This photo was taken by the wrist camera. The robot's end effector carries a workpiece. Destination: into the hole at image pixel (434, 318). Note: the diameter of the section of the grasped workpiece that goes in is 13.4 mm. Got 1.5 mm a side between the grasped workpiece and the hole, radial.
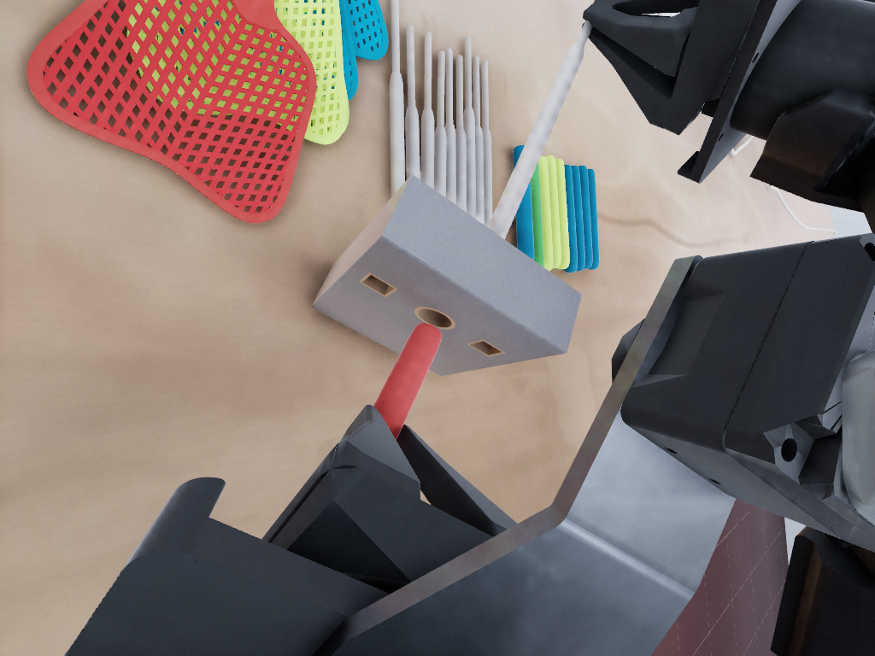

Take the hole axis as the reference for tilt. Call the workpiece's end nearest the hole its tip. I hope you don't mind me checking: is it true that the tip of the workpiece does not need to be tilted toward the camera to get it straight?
No
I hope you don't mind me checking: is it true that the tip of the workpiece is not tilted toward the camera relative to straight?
Yes
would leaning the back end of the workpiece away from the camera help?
yes
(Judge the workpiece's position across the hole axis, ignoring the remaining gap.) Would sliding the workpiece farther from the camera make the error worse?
No
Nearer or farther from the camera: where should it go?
farther
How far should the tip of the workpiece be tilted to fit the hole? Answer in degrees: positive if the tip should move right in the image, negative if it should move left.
-4°
